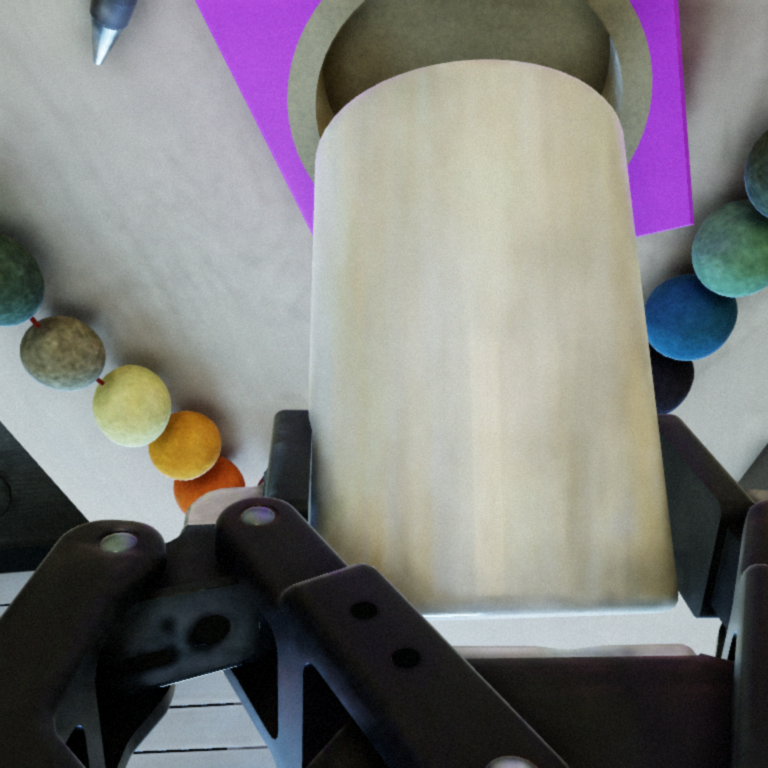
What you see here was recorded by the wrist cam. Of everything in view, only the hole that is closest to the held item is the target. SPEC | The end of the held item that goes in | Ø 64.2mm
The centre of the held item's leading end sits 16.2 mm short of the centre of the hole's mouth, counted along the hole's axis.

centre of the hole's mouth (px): (467, 116)
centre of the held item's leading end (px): (467, 154)
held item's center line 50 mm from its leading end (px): (479, 381)
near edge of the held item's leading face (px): (460, 55)
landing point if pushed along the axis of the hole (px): (464, 112)
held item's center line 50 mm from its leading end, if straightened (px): (476, 324)

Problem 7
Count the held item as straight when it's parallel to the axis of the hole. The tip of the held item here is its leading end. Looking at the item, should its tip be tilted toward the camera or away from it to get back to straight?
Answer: away

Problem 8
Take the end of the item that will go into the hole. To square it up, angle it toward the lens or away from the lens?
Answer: Away from the lens

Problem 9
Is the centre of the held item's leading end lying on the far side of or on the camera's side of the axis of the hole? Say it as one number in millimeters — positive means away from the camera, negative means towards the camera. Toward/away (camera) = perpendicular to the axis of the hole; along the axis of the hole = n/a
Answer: -1
